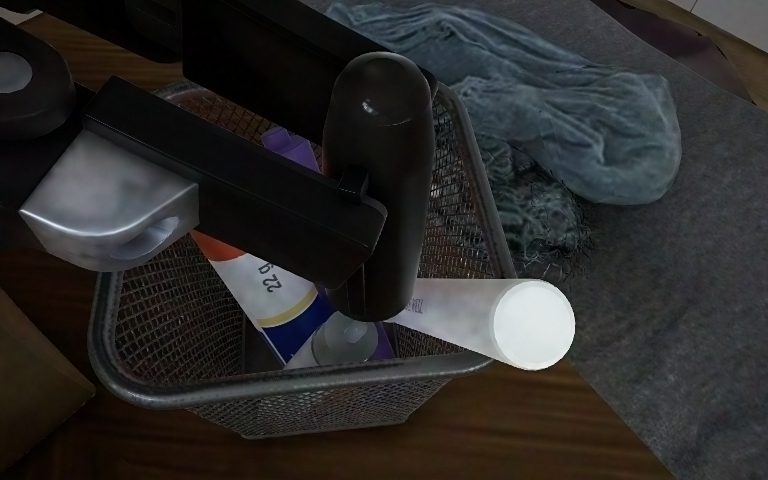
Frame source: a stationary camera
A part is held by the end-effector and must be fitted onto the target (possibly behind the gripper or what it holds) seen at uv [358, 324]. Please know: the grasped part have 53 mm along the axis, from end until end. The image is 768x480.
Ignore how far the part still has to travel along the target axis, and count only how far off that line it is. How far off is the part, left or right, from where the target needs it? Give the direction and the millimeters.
2 mm right
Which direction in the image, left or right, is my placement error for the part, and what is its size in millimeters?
Right, 2 mm
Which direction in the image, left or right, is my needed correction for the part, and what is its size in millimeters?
Left, 2 mm
